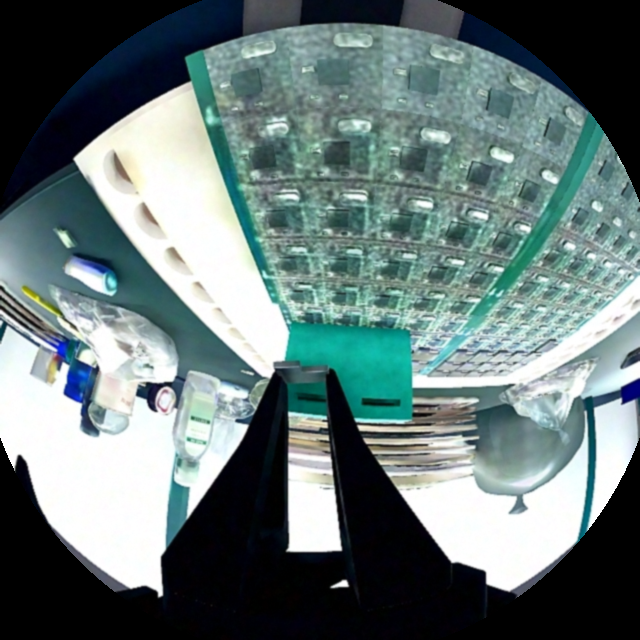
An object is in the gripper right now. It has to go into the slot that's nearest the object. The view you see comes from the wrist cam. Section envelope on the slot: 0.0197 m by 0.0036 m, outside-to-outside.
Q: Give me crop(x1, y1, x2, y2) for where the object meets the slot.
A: crop(250, 340, 350, 440)
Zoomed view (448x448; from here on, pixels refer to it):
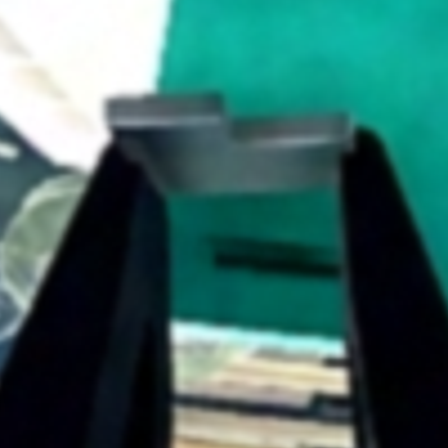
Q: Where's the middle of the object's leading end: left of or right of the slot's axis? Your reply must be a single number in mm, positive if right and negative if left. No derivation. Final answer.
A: -1.5
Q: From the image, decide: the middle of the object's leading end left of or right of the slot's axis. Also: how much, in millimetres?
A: 1.5 mm left
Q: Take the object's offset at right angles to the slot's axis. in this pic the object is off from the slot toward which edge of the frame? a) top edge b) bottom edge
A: a
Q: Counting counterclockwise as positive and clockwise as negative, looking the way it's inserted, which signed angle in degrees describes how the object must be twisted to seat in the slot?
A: -9°
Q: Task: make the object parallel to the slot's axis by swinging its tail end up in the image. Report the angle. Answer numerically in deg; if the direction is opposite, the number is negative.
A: -2
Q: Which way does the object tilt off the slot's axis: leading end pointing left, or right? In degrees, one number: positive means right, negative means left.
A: -2
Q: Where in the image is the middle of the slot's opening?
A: (284, 258)
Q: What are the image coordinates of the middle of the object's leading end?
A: (249, 181)
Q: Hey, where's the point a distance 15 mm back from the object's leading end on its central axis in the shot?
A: (234, 128)
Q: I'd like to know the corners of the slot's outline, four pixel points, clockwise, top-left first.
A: (198, 233), (375, 250), (372, 282), (194, 264)
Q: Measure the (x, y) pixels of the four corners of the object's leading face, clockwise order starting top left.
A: (147, 173), (350, 163), (352, 188), (147, 197)
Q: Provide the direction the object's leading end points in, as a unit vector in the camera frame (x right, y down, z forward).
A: [0.02, 0.51, 0.86]
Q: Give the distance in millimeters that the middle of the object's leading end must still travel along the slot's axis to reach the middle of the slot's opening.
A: Unclear from nearly end-on: about 17 to 30 mm. A side view would settle it.
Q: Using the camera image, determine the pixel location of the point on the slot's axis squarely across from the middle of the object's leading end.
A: (265, 215)
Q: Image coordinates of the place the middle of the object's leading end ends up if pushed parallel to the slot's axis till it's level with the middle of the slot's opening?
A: (271, 230)
